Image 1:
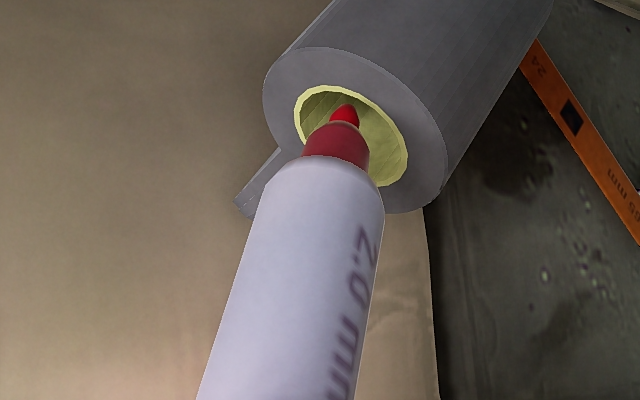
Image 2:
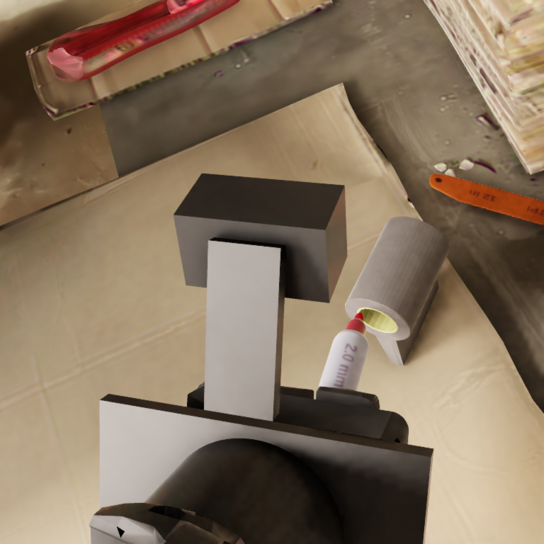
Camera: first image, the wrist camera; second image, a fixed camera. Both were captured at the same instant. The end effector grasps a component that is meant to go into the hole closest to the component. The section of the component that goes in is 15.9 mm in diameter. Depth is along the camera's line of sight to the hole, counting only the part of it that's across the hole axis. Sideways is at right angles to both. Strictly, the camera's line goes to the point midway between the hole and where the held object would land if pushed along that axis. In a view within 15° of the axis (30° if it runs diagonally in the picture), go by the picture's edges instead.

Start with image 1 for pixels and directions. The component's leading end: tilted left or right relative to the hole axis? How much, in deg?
left, 16.6 degrees
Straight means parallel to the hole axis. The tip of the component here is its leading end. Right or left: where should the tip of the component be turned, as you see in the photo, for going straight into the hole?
right
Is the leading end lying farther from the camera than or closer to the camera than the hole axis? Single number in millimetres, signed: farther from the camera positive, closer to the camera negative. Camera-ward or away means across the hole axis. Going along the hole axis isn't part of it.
-9.6
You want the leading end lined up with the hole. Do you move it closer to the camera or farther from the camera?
farther
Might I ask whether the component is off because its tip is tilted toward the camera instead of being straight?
No
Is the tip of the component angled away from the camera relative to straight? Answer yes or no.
yes
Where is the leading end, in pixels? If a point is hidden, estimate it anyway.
(347,108)
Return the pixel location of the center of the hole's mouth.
(349,138)
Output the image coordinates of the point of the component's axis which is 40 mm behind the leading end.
(289,347)
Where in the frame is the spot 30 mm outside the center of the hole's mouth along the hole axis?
(243,276)
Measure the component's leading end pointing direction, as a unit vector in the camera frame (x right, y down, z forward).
[0.19, -0.74, 0.65]
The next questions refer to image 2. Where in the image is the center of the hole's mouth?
(377,320)
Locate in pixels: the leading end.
(360,313)
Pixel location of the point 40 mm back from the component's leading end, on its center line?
(340,379)
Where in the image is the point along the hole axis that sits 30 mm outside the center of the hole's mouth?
(350,374)
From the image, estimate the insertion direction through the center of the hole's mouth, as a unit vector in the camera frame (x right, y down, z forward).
[0.45, -0.79, 0.42]
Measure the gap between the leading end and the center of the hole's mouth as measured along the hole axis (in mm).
3.3 mm
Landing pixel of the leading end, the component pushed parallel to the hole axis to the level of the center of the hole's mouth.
(363,307)
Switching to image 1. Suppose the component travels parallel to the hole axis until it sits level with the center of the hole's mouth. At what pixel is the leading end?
(358,94)
